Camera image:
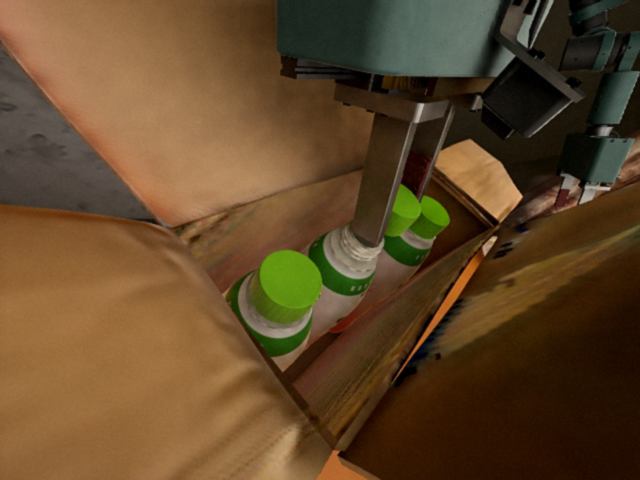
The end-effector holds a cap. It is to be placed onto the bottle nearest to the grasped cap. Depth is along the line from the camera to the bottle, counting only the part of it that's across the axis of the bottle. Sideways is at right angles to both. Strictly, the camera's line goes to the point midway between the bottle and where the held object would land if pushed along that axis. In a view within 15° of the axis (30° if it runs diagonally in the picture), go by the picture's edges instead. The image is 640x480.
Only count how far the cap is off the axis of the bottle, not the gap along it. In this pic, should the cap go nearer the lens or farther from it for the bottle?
Nearer

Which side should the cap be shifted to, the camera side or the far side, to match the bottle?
The camera side, 11 mm.

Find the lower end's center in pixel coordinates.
(383, 215)

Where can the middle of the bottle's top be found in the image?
(366, 233)

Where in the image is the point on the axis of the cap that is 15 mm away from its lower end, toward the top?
(397, 198)

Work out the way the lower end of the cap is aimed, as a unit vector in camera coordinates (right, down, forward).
[-0.39, 0.58, 0.72]

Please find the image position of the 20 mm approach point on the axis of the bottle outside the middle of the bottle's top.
(385, 212)

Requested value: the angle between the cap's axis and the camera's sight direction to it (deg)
55.9°

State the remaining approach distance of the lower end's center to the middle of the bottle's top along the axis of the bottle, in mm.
10 mm

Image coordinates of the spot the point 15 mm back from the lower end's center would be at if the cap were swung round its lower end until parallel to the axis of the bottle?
(397, 198)

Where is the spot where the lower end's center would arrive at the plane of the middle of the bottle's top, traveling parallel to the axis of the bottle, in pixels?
(374, 225)

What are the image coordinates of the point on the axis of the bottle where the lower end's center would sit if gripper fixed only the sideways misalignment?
(375, 223)
